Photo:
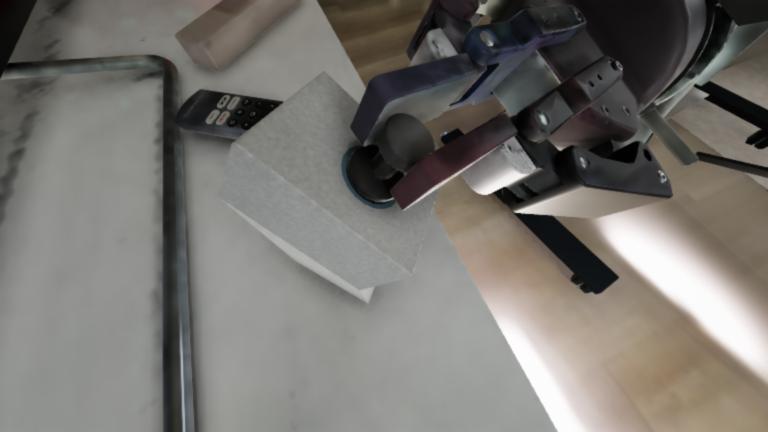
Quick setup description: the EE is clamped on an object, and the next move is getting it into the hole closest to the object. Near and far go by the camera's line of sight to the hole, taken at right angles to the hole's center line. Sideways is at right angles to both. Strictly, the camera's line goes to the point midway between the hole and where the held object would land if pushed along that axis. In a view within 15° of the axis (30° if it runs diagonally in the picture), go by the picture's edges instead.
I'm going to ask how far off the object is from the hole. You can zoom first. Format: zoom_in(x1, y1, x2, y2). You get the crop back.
zoom_in(340, 100, 470, 230)
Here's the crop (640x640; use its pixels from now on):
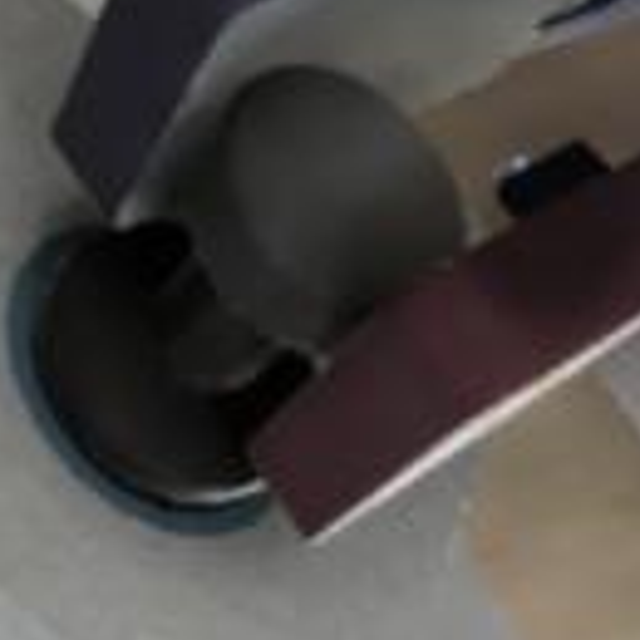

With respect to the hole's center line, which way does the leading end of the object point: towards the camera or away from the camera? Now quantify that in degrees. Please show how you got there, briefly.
If it were straight, the object would be seen about 47° from end-on
It's seen about 39° from end-on
Its tail end leans 47 - 39 = 8° towards the camera, so its leading end points away from the camera
Answer: 8 degrees away
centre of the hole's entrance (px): (163, 375)
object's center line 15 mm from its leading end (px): (287, 254)
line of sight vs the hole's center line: 46 degrees
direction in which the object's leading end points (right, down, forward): [-0.47, 0.31, 0.82]
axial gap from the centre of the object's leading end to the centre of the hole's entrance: 1.5 mm
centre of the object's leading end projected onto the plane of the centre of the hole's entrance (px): (159, 379)
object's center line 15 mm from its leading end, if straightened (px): (314, 250)
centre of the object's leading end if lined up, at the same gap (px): (175, 365)
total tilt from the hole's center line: 9 degrees
